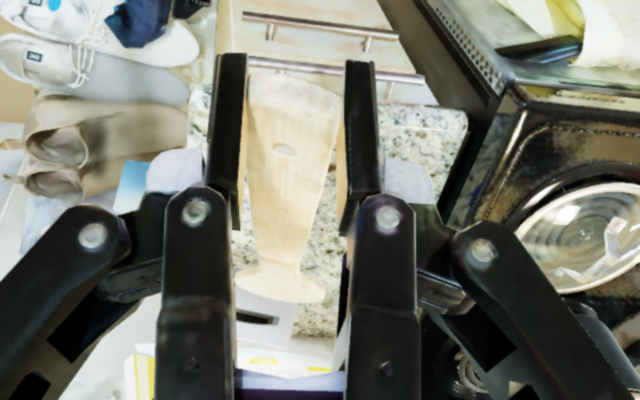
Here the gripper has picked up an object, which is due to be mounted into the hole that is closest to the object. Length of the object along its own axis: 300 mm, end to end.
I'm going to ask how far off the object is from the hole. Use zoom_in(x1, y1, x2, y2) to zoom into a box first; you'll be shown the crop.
zoom_in(170, 120, 450, 400)
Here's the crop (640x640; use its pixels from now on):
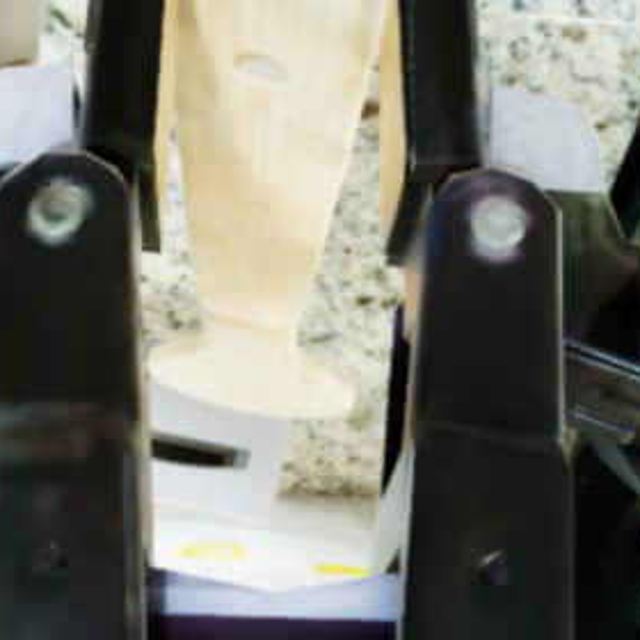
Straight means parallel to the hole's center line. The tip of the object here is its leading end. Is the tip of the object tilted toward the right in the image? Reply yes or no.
yes
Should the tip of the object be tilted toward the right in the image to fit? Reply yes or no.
no
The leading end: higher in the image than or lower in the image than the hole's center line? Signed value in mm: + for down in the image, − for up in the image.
0.4
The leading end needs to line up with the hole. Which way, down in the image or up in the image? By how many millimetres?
0.4 mm up
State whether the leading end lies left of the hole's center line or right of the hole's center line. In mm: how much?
1.0 mm left
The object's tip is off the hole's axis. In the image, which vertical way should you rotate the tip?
Up
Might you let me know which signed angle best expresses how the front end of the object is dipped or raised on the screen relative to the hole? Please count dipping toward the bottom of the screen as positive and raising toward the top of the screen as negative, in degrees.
+3°
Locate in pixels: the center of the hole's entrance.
[168, 448]
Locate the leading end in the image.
[248, 405]
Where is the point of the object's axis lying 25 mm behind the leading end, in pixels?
[249, 393]
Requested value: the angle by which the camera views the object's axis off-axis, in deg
8
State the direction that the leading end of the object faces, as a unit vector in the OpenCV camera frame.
[-0.09, 0.31, 0.95]
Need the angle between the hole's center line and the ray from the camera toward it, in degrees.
8
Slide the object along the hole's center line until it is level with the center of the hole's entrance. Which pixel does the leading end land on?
[165, 449]
